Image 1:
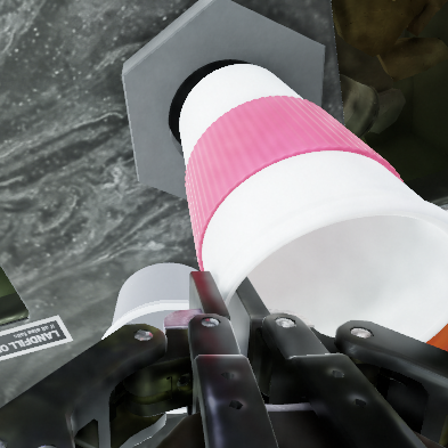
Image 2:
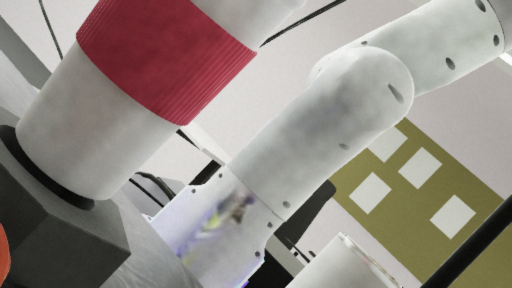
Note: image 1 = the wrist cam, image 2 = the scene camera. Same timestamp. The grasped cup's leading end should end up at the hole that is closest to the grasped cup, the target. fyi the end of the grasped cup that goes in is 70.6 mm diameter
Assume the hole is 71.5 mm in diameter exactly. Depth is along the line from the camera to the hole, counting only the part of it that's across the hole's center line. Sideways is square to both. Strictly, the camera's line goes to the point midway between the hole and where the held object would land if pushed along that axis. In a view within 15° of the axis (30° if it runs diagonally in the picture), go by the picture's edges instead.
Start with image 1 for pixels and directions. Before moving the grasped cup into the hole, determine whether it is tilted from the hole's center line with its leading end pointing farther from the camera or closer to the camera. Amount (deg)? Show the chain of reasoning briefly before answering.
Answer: If it were straight, the grasped cup would be seen about 20° from end-on
It's seen about 28° from end-on
Its tail end leans 28 - 20 = 8° farther from the camera, so its leading end points closer to the camera
=> closer, 8°

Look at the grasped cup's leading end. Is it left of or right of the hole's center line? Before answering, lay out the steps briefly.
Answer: Leading end at (233, 118), hole at (224, 119)
Gap along the axis ≈ 9.2 mm
Pushed straight in, it lands at (230, 114)
Its miss has a component of 7.5 px right
Scale that way ≈ 1.65 px/mm
Offset = 7.5 / 1.65 = 4.5 mm
=> right
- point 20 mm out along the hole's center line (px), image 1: (229, 128)
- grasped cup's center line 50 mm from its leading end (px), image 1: (255, 158)
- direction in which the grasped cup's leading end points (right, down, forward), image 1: [-0.08, -0.63, 0.77]
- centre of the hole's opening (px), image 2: (48, 167)
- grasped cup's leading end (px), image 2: (64, 161)
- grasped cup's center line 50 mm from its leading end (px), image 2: (118, 97)
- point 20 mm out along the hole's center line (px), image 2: (71, 142)
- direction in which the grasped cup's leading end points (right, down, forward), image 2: [-0.66, 0.74, 0.16]
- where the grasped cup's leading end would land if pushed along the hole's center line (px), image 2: (53, 173)

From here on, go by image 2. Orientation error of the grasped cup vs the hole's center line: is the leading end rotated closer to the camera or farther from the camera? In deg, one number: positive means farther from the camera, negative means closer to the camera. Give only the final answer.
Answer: 8
